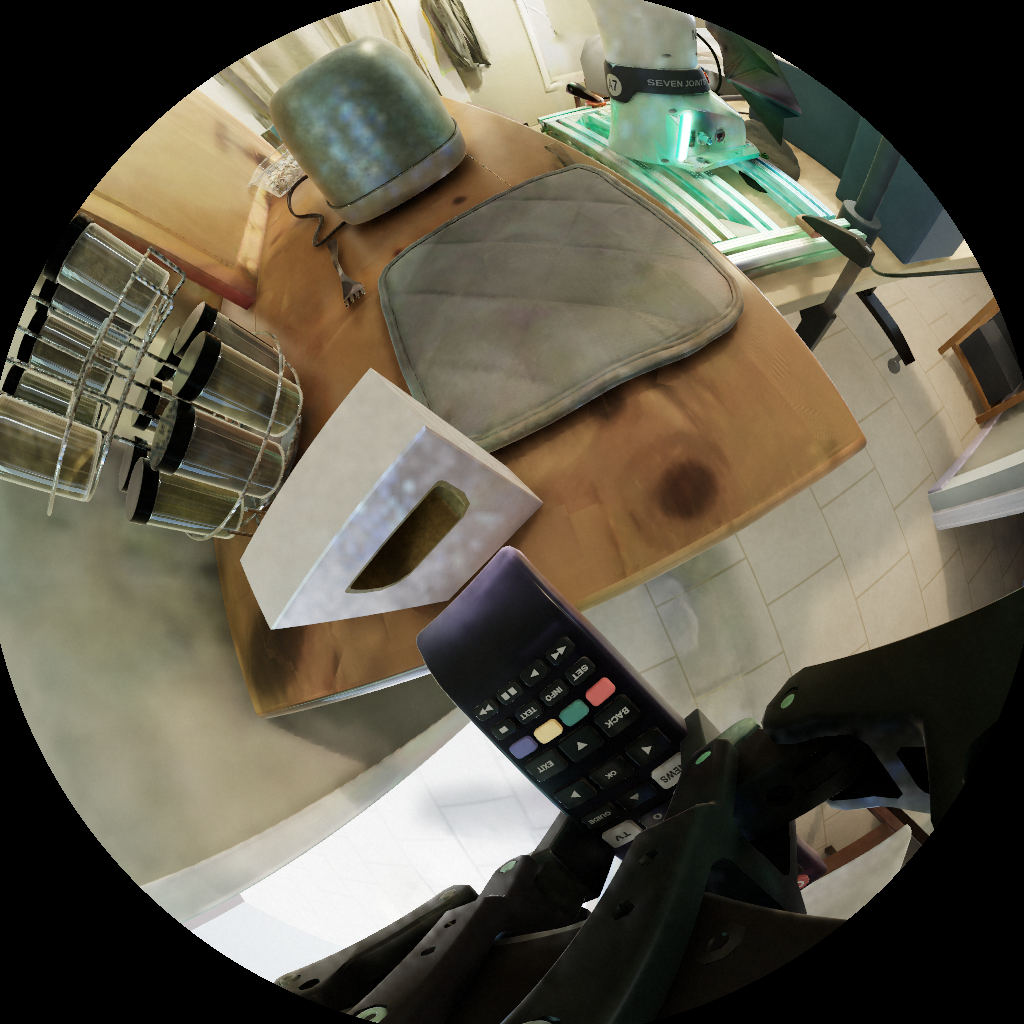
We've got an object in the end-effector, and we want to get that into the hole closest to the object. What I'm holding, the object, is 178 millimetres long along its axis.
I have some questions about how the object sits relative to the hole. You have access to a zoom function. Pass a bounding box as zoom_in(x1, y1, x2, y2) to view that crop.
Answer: zoom_in(300, 320, 850, 870)
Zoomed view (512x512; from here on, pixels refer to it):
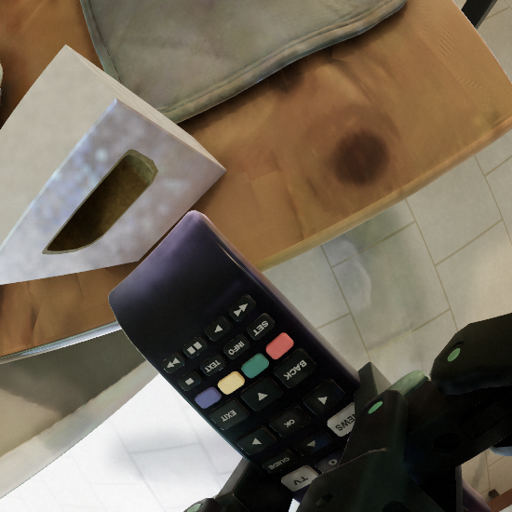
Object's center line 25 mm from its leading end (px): (203,309)
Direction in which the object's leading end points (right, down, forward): [-0.66, -0.69, 0.30]
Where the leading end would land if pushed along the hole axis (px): (114,204)
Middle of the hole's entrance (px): (105,208)

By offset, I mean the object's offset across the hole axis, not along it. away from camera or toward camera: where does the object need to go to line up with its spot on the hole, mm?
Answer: toward camera, 2 mm

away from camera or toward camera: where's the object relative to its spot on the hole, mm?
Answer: away from camera, 2 mm
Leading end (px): (153,252)
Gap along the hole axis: 2.2 cm

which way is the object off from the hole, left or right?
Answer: right

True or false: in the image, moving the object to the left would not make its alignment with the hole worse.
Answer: True
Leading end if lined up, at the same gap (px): (144,257)
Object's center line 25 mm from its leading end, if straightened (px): (203,309)
